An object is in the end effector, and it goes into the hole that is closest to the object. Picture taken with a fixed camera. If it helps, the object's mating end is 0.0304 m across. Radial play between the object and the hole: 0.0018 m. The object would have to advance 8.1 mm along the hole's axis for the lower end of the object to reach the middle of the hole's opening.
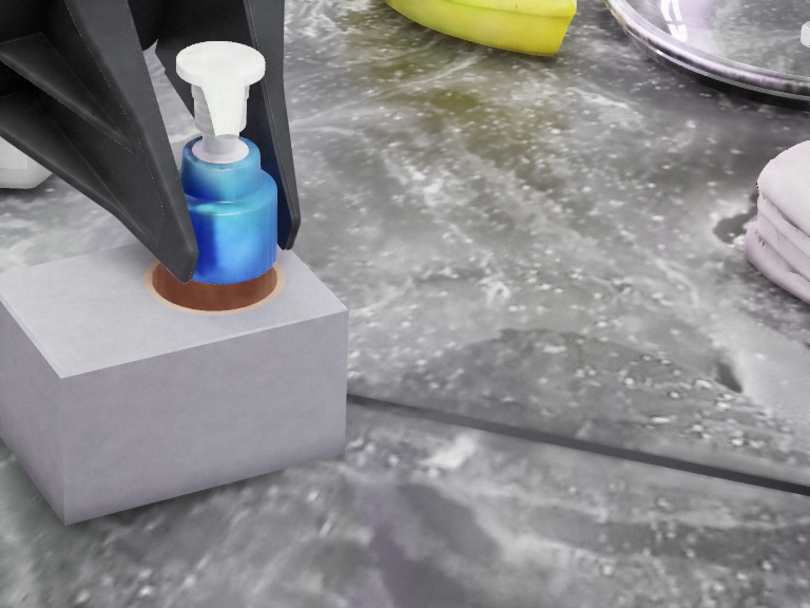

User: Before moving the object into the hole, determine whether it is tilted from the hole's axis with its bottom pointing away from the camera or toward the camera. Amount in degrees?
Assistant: 0°

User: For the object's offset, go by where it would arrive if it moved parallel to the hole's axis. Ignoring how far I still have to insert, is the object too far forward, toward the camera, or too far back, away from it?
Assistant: It's too far forward.

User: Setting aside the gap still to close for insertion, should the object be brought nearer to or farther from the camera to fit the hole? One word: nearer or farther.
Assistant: farther

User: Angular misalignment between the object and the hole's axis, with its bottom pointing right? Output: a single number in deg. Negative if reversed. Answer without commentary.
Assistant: 0

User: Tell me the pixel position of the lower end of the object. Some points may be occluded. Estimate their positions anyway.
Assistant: (219,256)

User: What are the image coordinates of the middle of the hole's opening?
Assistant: (214,278)

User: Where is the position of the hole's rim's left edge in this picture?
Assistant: (150,278)

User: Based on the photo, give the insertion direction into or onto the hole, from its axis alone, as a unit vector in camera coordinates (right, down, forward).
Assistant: [-0.03, 0.86, 0.51]

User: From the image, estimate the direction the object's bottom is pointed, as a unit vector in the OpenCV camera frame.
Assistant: [-0.04, 0.86, 0.51]

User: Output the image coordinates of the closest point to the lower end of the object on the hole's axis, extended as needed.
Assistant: (214,252)

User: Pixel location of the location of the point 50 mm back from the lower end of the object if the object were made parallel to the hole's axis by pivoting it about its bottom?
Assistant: (220,88)

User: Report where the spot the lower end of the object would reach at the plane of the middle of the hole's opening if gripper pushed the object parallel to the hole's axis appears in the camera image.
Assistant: (219,283)

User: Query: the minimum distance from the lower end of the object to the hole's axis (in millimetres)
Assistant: 2.9 mm
